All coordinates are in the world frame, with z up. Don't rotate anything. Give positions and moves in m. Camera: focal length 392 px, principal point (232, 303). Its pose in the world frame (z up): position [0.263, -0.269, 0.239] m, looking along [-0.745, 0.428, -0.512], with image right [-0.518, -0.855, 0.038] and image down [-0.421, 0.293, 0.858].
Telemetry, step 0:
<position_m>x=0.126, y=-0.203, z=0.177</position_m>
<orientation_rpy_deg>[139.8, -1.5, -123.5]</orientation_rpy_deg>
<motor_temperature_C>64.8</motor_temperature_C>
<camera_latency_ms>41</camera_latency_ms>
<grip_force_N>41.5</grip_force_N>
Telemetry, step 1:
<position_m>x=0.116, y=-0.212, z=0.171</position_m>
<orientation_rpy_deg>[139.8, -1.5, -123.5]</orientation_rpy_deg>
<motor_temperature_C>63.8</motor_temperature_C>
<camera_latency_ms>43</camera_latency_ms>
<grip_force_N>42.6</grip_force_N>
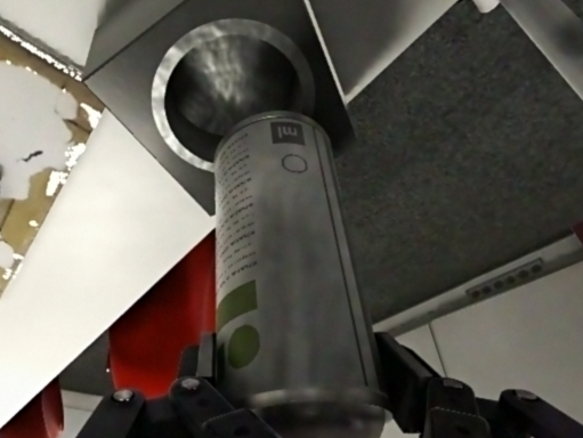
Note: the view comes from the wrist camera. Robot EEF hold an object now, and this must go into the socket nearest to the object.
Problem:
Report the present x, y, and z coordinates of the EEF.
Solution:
x=0.116, y=-0.212, z=0.171
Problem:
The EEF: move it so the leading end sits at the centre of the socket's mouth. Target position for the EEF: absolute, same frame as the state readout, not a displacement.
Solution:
x=0.151, y=-0.208, z=0.162
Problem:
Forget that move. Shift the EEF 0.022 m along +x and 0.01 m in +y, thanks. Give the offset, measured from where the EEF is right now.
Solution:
x=0.022, y=0.010, z=0.000
